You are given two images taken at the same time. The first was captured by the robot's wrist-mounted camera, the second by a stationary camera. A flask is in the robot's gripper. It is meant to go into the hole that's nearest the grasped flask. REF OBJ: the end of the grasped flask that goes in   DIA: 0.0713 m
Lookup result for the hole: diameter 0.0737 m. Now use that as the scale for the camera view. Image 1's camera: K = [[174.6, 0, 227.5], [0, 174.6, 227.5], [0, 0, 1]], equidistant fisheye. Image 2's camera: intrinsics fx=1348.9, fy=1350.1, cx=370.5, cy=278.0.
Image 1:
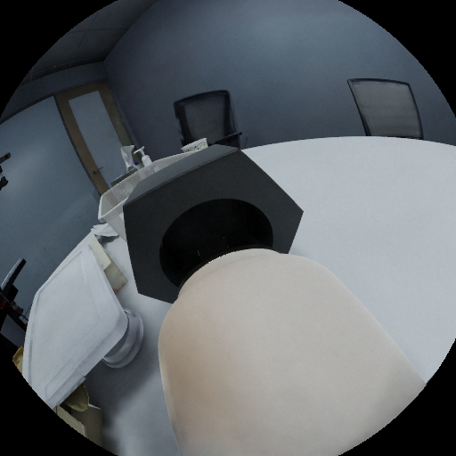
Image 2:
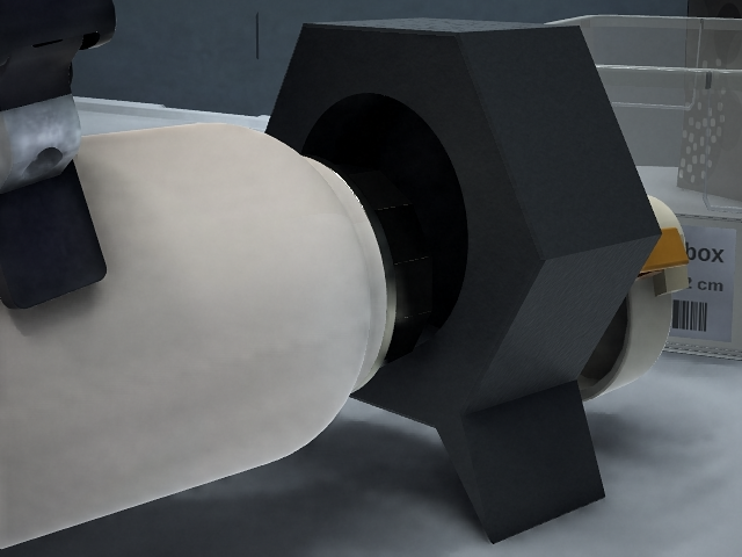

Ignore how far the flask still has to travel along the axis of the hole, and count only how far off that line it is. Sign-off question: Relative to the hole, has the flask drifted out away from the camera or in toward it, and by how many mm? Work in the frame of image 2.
Out away from the camera, 4.2 mm
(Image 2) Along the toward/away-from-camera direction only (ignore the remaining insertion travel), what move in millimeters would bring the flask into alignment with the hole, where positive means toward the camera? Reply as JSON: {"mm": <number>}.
{"mm": 4.2}
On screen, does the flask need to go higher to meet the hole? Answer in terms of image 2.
Yes
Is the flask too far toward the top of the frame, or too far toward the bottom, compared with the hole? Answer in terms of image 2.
Too far toward the bottom
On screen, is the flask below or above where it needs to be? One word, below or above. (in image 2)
below
